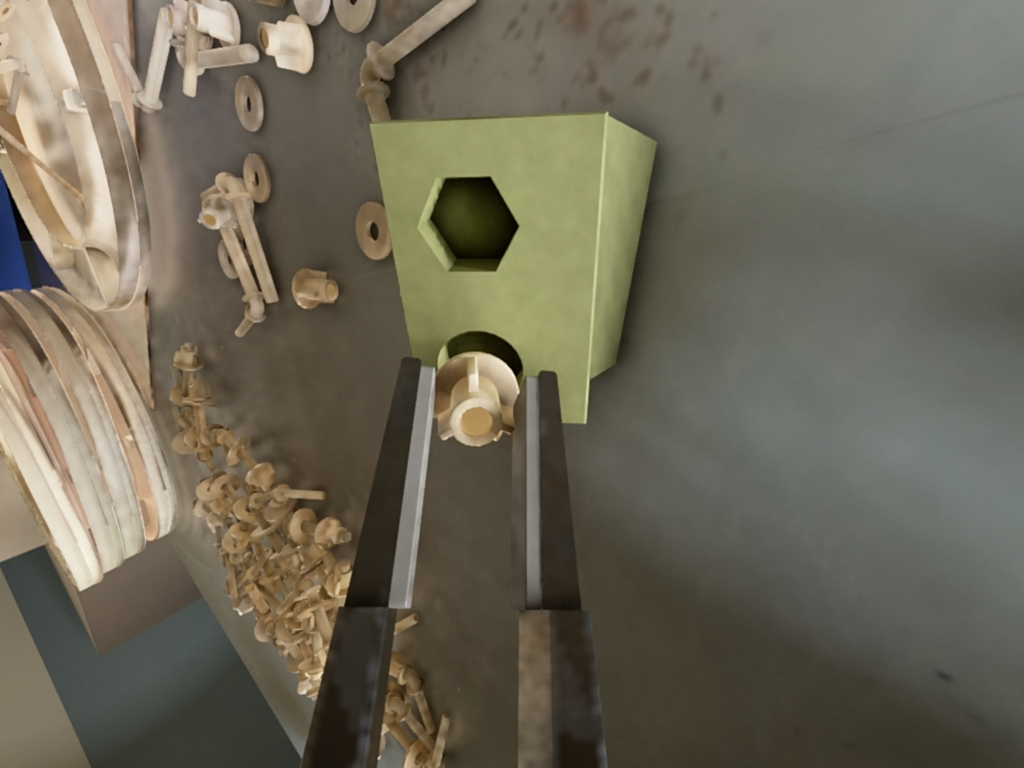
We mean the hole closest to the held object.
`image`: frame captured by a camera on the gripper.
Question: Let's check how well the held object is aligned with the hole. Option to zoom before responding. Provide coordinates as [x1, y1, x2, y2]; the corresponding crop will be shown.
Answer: [400, 310, 590, 500]
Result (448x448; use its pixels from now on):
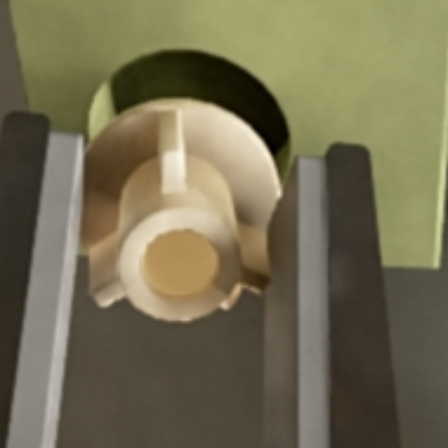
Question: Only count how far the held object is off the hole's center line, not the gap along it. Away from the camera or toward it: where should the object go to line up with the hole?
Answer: Toward it
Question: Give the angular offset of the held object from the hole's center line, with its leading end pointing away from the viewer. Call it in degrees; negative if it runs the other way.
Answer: 15.4
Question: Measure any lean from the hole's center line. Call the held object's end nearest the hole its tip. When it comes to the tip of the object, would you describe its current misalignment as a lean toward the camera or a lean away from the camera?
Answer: Away
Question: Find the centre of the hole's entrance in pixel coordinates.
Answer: (189, 141)
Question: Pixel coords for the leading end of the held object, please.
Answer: (175, 197)
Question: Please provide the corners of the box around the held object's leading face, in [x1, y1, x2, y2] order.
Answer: [72, 98, 277, 288]
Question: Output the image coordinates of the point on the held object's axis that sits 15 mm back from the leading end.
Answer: (178, 251)
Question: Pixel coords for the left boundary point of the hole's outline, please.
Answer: (91, 109)
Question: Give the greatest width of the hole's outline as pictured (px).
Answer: 205 px
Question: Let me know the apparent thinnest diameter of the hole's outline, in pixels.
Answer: 172 px
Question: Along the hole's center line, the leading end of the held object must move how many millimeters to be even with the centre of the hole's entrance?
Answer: 9 mm
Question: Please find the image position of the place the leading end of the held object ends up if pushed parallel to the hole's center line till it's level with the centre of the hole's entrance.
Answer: (188, 158)
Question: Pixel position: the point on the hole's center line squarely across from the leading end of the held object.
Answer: (176, 180)
